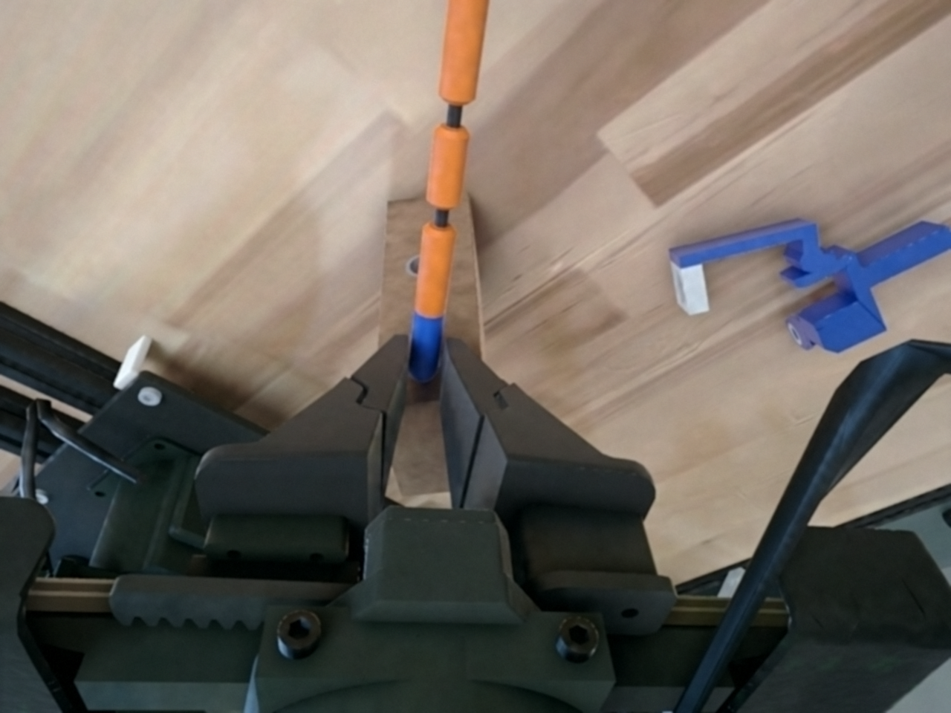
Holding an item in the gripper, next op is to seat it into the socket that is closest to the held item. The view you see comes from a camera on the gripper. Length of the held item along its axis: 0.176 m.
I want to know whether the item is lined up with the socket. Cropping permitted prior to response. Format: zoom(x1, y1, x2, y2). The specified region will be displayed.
zoom(340, 270, 490, 420)
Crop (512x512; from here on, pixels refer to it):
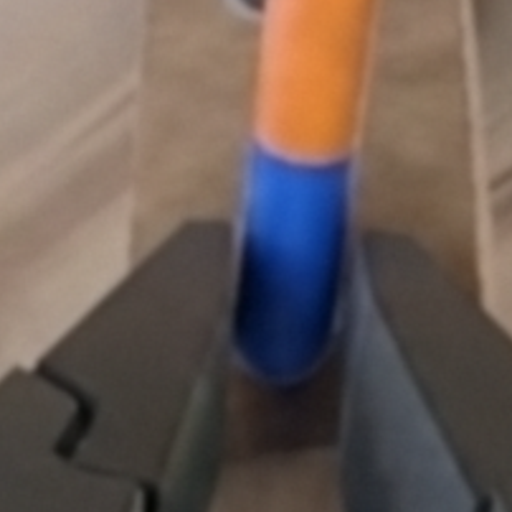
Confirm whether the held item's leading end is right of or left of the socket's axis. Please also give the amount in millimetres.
Left, 1.6 mm
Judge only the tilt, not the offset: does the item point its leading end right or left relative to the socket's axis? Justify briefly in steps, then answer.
Leading end at [276, 372]
20 mm back along its center line: [301, 174]
If it were straight, that would be at [237, 198]
The difference has a component of 68.5 px right
At about 13.02 px/mm, that's 68.5 / 13.02 = 5.3 mm
Its back end leans asin(5.3 / 20) = 15° that way, so its leading end points left
=> Left
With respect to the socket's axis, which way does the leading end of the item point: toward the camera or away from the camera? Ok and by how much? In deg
Toward, 6 deg
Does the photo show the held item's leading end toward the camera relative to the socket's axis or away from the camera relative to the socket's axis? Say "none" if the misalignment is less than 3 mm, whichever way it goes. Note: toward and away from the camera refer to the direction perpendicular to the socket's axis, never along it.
Toward
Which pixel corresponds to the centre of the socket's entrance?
[284, 319]
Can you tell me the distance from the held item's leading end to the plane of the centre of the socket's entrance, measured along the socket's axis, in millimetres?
1.2 mm
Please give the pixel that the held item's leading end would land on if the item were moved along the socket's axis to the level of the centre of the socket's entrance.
[279, 381]
